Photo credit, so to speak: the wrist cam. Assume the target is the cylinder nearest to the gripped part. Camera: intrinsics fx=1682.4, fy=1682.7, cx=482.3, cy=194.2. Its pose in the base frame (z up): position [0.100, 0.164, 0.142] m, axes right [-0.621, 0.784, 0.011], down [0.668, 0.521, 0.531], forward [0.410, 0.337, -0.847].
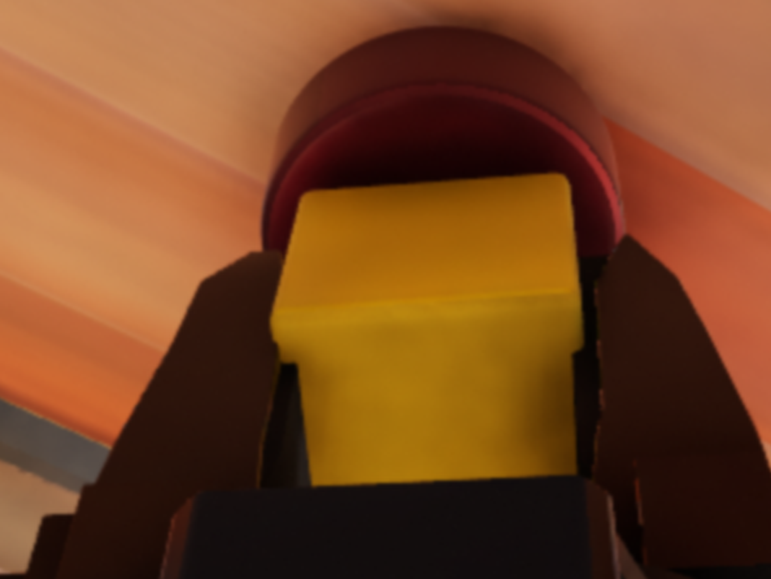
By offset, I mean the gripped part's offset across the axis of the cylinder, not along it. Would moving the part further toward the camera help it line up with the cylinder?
Yes

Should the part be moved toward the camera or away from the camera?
toward the camera

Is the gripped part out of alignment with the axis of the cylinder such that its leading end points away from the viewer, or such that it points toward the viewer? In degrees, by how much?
away, 7.7°

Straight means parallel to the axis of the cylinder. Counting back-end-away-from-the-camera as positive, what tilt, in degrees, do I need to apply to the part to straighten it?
7.7 degrees

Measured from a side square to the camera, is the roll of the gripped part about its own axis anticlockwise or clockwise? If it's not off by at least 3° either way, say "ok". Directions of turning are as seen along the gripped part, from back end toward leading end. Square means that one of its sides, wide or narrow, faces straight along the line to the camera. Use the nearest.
anticlockwise

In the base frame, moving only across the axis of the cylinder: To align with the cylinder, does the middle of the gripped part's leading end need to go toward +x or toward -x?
-x

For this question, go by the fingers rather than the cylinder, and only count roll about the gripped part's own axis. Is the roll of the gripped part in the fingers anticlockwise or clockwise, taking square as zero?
anticlockwise

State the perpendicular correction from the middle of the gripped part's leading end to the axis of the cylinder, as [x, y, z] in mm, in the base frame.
[-2.2, -2.1, 0.0]

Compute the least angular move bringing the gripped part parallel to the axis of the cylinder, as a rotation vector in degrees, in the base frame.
[-6, 5, 0]

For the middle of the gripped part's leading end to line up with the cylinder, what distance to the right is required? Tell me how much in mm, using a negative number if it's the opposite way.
-0.4
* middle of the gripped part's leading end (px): (445, 294)
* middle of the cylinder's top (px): (442, 248)
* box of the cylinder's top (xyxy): [263, 91, 620, 390]
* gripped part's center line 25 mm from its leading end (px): (438, 410)
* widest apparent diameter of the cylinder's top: 358 px
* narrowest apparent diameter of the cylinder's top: 298 px
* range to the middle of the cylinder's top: 19.4 cm
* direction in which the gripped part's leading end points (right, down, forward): [0.01, -0.41, 0.91]
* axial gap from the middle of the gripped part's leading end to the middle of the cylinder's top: 4.7 mm
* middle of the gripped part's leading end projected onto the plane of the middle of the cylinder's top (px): (445, 270)
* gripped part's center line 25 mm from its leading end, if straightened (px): (443, 438)
